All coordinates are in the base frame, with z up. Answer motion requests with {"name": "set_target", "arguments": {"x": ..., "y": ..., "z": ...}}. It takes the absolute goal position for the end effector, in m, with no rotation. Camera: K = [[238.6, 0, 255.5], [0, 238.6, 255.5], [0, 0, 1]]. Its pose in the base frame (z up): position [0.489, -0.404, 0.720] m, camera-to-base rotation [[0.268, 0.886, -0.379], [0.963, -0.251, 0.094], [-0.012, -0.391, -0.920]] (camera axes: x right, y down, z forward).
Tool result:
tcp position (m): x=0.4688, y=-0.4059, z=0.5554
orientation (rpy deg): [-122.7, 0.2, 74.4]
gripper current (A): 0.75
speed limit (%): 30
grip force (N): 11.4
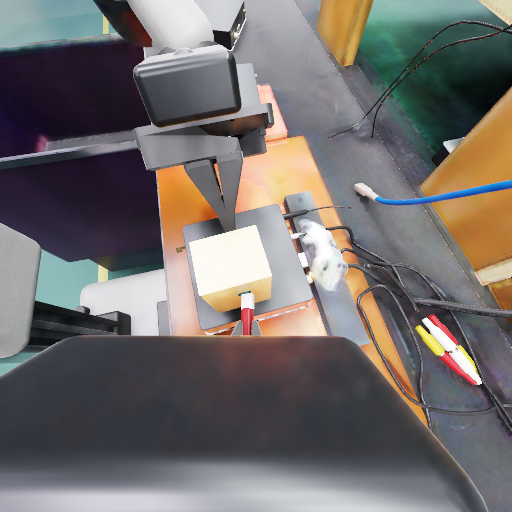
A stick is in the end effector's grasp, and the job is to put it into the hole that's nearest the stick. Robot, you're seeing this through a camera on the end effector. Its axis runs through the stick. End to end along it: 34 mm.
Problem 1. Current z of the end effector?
0.5554
